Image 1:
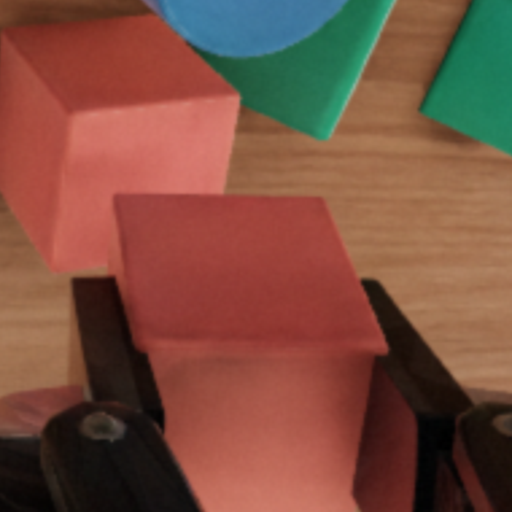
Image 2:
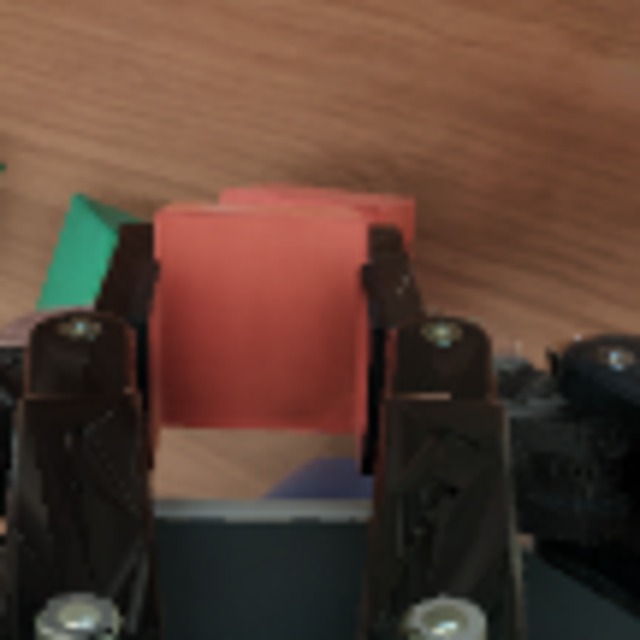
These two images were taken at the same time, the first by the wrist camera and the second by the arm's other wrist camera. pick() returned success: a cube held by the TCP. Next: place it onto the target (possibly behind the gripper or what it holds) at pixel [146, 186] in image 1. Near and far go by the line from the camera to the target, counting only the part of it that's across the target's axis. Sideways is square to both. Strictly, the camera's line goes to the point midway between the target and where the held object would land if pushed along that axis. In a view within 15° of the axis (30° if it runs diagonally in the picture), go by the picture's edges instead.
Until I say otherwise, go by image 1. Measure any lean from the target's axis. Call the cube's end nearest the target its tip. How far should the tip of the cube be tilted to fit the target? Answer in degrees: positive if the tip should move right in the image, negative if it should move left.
-16°
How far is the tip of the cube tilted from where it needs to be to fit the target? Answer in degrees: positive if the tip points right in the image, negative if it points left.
+16°
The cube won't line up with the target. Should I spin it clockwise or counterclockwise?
Spin it 3° clockwise.
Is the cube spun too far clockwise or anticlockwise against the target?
anticlockwise
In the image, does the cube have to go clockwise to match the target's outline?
Yes.
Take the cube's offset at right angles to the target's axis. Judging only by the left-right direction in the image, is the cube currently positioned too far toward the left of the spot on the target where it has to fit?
Yes
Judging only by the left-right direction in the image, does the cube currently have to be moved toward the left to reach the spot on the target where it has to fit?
No
